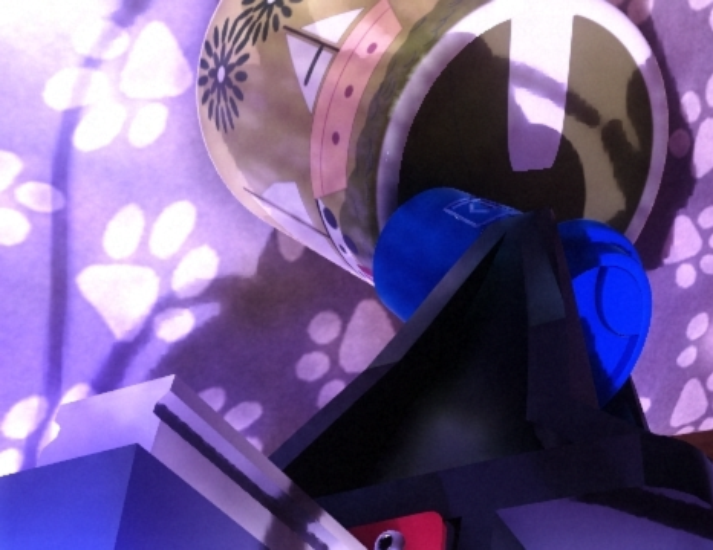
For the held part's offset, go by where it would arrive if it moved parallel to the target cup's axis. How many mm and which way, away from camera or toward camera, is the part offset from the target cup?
18.7 mm toward the camera.
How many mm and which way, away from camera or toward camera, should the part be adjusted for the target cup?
18.7 mm away from the camera.
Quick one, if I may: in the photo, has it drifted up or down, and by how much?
Down, 24.7 mm
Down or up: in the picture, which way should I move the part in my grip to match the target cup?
up
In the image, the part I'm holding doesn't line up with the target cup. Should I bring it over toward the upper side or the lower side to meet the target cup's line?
upper
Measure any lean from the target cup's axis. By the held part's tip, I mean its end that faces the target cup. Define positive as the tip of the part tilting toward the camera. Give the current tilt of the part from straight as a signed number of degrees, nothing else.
8
